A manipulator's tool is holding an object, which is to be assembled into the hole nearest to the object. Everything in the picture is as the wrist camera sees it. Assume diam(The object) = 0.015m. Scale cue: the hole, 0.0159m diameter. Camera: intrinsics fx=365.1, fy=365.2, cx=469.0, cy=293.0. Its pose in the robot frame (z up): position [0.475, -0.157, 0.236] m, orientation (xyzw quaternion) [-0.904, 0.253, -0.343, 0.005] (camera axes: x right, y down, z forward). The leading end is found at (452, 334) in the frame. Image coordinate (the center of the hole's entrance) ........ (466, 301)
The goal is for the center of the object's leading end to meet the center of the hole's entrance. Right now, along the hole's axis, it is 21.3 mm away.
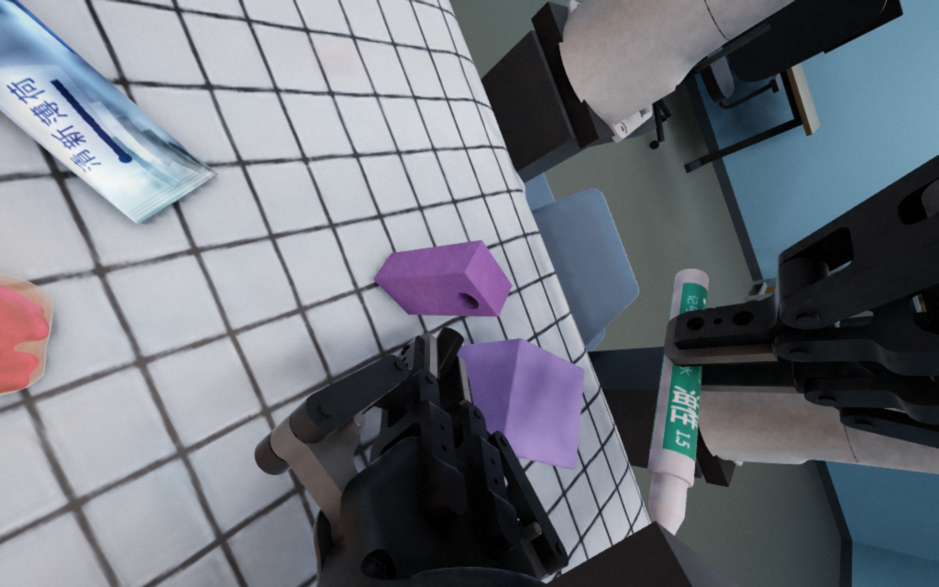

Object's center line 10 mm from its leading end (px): (444, 349)
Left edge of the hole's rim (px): (454, 295)
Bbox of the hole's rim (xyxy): [454, 292, 478, 309]
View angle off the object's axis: 67.4°
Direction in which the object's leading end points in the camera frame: [0.41, -0.77, 0.49]
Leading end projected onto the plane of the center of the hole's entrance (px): (467, 305)
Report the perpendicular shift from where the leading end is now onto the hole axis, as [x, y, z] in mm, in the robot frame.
[-1.5, 3.2, 3.1]
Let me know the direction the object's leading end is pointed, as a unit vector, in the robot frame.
[0.92, 0.40, 0.02]
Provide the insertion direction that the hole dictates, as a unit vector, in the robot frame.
[0.91, 0.41, 0.00]
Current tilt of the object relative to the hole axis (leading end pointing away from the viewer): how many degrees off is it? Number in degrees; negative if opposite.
-0.5
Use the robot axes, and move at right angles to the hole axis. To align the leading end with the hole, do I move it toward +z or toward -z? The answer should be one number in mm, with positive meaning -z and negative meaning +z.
-3
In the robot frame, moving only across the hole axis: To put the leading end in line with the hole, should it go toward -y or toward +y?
+y
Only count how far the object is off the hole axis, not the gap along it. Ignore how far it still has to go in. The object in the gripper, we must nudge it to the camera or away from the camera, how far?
To the camera, 4 mm.
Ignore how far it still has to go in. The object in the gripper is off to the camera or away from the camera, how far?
Away from the camera, 4 mm.
